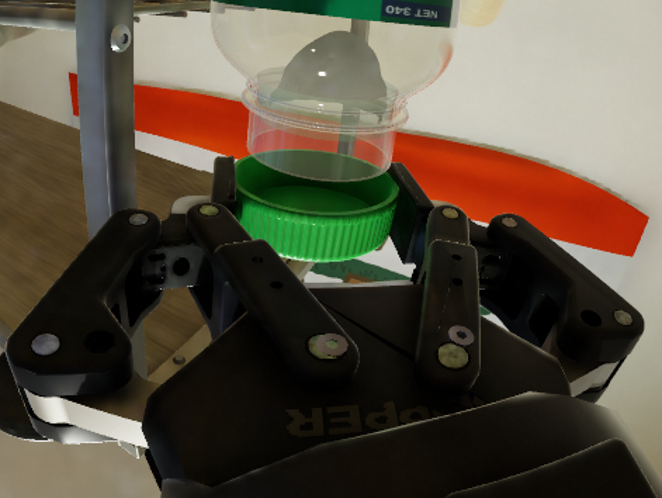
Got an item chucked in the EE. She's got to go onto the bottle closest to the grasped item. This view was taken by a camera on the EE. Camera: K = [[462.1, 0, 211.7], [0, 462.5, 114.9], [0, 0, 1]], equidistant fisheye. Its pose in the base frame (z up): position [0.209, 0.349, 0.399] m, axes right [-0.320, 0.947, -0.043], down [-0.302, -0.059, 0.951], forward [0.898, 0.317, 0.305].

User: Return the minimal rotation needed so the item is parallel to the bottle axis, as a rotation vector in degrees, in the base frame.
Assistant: [0, 3, 0]
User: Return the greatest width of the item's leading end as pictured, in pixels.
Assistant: 172 px
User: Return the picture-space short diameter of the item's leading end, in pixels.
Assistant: 65 px
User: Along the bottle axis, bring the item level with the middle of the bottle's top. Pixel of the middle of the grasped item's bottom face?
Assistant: (317, 154)
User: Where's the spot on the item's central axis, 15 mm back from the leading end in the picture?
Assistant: (309, 215)
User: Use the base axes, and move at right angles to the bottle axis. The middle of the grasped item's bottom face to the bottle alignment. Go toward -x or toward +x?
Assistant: +x
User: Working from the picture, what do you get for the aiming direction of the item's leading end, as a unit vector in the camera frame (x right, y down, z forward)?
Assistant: [0.03, -0.97, -0.25]
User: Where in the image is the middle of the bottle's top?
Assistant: (319, 151)
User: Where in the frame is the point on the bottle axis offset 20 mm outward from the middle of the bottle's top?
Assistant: (311, 202)
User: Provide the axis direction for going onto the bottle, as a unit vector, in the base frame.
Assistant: [0.00, 0.00, -1.00]
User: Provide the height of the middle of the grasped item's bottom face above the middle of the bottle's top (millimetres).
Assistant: 8 mm
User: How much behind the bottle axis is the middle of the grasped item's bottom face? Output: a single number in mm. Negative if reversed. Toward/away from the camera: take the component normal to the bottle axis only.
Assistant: -4
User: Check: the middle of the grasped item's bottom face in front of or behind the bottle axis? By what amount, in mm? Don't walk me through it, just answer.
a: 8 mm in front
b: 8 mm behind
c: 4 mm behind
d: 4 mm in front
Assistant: d
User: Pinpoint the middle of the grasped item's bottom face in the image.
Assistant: (314, 176)
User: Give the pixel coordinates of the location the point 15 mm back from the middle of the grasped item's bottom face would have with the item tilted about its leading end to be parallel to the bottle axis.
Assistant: (308, 214)
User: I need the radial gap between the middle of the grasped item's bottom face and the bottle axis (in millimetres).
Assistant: 4 mm
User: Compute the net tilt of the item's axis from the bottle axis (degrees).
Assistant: 3°
